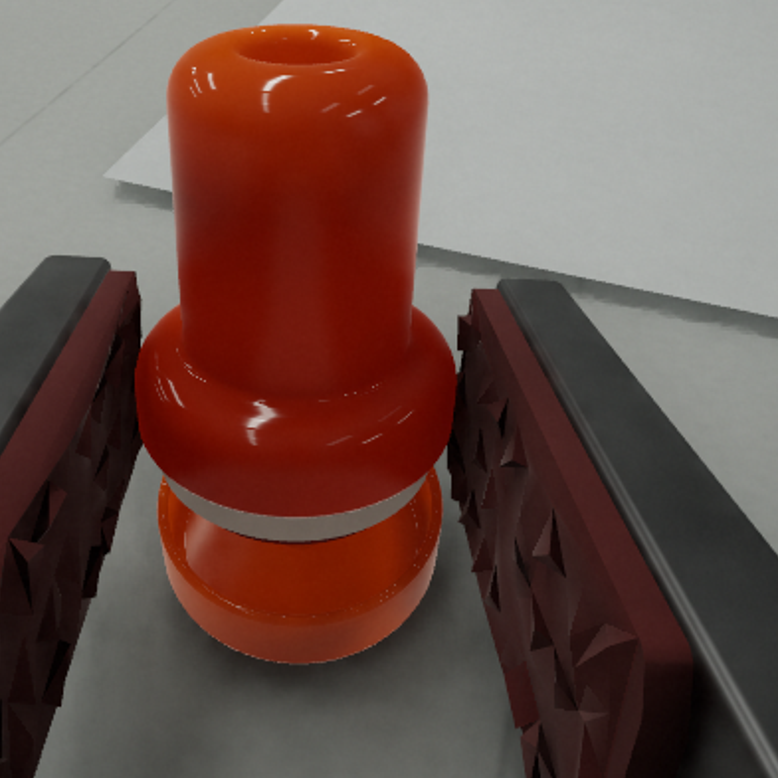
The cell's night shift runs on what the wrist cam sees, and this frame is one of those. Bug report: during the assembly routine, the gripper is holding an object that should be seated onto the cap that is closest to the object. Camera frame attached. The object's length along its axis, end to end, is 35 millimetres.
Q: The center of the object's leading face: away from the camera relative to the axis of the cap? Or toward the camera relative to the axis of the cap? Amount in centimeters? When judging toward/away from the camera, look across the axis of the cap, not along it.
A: 0.04 cm away
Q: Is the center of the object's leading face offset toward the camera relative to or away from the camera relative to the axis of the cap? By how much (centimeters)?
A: 0.04 cm away
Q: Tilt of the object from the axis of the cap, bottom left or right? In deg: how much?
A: 1° left
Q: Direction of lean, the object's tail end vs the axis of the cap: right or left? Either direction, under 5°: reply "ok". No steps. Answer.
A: ok
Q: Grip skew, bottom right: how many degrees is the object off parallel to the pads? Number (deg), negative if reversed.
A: 2
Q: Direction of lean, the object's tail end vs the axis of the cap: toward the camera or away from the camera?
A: Away
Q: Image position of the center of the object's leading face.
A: (295, 458)
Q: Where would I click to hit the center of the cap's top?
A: (300, 491)
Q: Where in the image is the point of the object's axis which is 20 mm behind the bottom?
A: (296, 251)
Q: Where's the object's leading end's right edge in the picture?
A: (422, 457)
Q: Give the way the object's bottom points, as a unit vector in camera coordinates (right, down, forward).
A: [-0.01, 0.87, 0.50]
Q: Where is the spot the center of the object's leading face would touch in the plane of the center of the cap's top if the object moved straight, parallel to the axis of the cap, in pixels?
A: (295, 487)
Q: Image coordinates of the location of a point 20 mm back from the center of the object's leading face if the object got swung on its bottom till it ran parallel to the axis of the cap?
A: (293, 277)
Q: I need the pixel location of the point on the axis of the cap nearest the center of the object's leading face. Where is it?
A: (299, 461)
